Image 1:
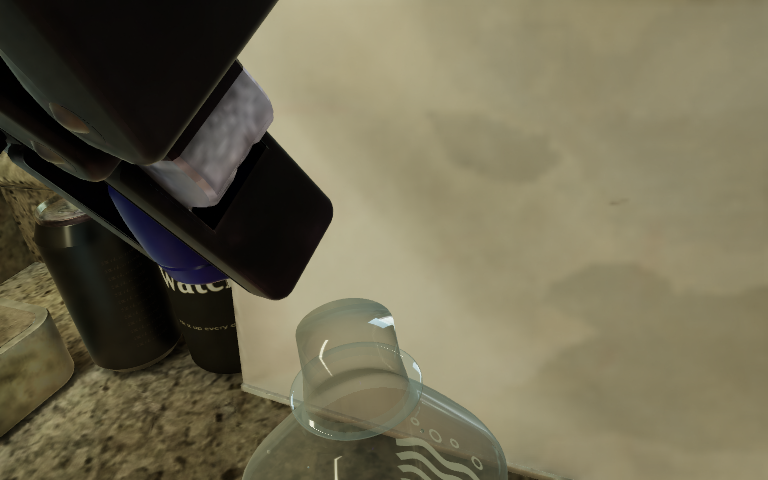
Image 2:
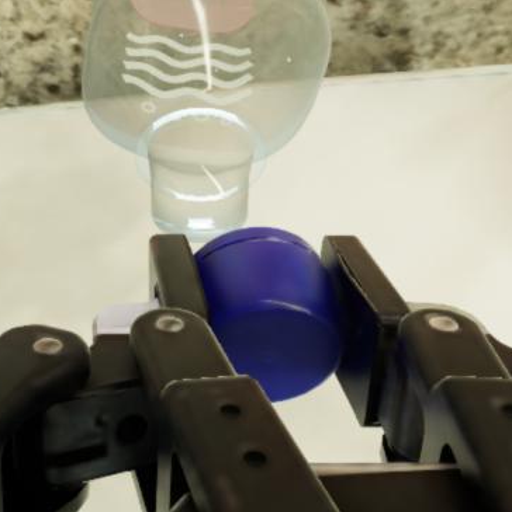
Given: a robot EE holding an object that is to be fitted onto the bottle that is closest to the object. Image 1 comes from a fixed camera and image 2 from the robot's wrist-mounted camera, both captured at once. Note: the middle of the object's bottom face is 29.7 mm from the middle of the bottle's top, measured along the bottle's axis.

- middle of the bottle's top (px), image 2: [199, 213]
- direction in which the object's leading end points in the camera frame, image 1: [0.32, 0.76, 0.56]
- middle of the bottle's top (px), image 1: [344, 326]
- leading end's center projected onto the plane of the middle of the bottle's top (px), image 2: [247, 171]
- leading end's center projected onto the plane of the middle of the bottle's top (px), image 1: [266, 352]
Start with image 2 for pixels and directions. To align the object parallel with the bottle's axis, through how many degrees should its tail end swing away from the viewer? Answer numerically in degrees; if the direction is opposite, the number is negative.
12
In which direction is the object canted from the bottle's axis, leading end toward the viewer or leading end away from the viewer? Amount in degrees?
12° away
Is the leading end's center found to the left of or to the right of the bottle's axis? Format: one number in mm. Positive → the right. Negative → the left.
11.2
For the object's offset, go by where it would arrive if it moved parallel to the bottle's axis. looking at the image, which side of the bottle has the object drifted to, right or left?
right
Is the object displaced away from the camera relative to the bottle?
No
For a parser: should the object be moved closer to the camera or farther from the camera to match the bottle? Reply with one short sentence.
It should be moved farther from the camera.
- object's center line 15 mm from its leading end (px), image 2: [262, 332]
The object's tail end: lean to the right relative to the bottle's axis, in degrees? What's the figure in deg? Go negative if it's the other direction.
6
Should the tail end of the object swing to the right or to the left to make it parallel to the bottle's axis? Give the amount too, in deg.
6° left
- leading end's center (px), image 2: [251, 279]
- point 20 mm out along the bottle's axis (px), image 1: [330, 253]
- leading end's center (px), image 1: [234, 237]
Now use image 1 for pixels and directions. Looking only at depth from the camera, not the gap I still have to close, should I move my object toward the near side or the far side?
Toward the far side.
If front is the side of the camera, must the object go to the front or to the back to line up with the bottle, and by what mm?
To the back, 2.1 mm.
